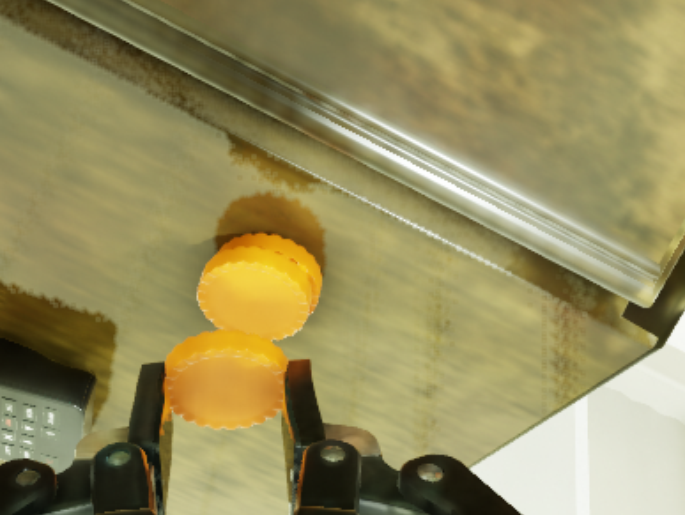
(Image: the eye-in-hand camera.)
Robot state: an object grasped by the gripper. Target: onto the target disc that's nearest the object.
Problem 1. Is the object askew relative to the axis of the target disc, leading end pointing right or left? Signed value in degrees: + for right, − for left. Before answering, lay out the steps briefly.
Leading end at x=226, y=371
10 mm back along its center line: x=226, y=402
If it were straight, that would be at x=217, y=402
The difference has a component of 8.4 px right
At about 4.08 px/mm, that's 8.4 / 4.08 = 2.1 mm
Its tail end leans asin(2.1 / 10) = 12° that way, so its leading end points left
Final answer: -12
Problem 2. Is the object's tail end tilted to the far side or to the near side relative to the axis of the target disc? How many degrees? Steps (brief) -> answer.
If it were straight, the object would be seen about 53° from end-on
It's seen about 50° from end-on
Its tail end leans 53 - 50 = 3° to the near side, so its leading end points to the far side
Final answer: 3° to the near side
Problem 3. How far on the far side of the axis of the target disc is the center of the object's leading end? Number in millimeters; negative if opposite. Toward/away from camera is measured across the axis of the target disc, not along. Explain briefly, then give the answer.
Leading end at x=226, y=371, target disc at x=252, y=304
Gap along the axis ≈ 30.6 mm
Pushed straight on, it lands at x=250, y=285
Its miss has a component of 18.5 px to the near side
Scale that way ≈ 2.48 px/mm
Offset = 18.5 / 2.48 = 7.5 mm
Final answer: -7.5
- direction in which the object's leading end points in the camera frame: [0.03, -0.79, 0.61]
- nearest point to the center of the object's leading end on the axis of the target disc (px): x=228, y=390
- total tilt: 13°
